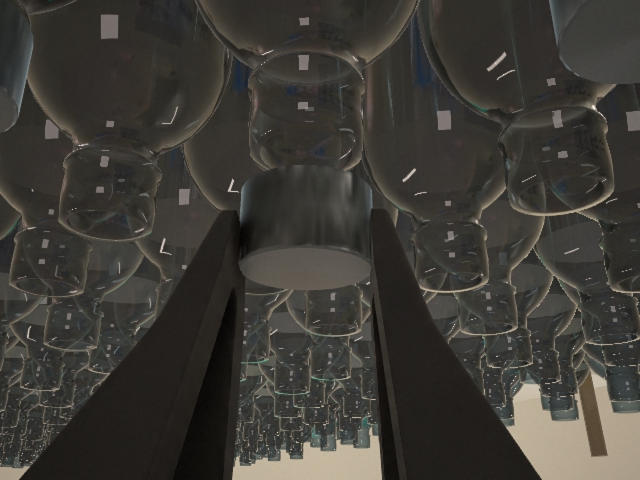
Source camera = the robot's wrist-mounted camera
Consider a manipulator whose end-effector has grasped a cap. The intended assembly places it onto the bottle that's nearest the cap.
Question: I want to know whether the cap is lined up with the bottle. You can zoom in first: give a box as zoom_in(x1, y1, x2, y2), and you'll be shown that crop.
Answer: zoom_in(190, 60, 430, 300)
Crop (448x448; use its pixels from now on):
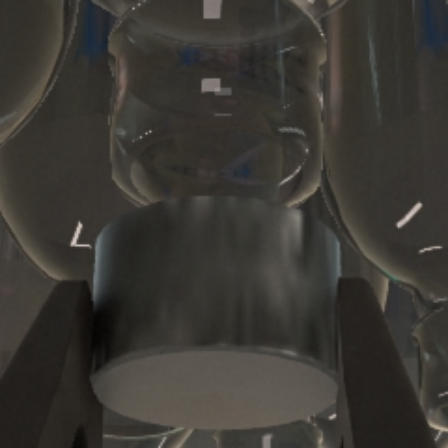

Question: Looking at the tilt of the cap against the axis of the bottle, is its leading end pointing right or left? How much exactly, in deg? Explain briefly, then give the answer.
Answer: Leading end at (218, 253)
10 mm back along its center line: (217, 334)
If it were straight, that would be at (217, 334)
The difference has a component of 0.4 px left
At about 8.97 px/mm, that's 0.4 / 8.97 = 0.0 mm
Its rear end leans asin(0.0 / 10) = 0° that way
So: 0°

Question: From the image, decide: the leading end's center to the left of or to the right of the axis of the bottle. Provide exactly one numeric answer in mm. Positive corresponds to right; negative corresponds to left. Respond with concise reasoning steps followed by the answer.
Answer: Leading end at (218, 253), bottle at (216, 176)
Gap along the axis ≈ 9.1 mm
Pushed straight on, it lands at (218, 184)
Its miss has a component of 1.8 px right
Scale that way ≈ 8.56 px/mm
Offset = 1.8 / 8.56 = 0.2 mm
So: 0.2

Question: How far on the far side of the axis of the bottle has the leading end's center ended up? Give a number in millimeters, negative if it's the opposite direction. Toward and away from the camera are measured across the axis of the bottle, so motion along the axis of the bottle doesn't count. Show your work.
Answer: Leading end at (218, 253), bottle at (216, 176)
Gap along the axis ≈ 9.1 mm
Pushed straight on, it lands at (218, 184)
Its miss has a component of 7.7 px to the far side
Scale that way ≈ 4.28 px/mm
Offset = 7.7 / 4.28 = 1.8 mm
So: 1.8

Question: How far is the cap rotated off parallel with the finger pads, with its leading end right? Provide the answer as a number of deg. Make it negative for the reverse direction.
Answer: 0

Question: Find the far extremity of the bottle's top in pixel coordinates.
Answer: (216, 225)

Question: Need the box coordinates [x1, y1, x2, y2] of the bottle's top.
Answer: [111, 118, 321, 225]

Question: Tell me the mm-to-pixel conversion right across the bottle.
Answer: 8.6

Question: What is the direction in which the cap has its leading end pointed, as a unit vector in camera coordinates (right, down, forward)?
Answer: [0.00, -0.93, 0.37]

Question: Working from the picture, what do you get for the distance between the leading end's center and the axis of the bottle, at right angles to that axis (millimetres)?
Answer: 1.8 mm
